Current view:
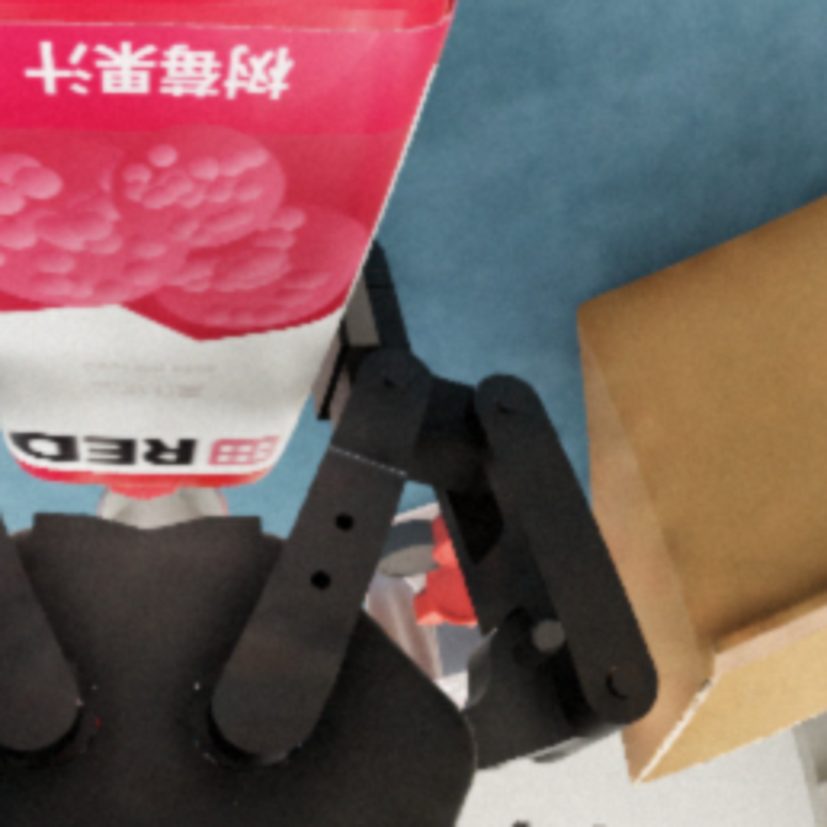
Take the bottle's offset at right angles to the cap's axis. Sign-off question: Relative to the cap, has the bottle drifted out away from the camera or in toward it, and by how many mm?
Out away from the camera, 11.9 mm
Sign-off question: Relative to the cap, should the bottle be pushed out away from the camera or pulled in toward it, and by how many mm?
In toward the camera, 11.9 mm
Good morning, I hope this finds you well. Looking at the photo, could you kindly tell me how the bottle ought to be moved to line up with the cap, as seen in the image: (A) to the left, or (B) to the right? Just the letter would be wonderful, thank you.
B
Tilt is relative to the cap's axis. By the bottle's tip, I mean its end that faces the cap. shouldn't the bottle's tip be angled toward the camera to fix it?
yes
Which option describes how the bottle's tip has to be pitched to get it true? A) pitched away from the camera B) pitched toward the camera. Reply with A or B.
B
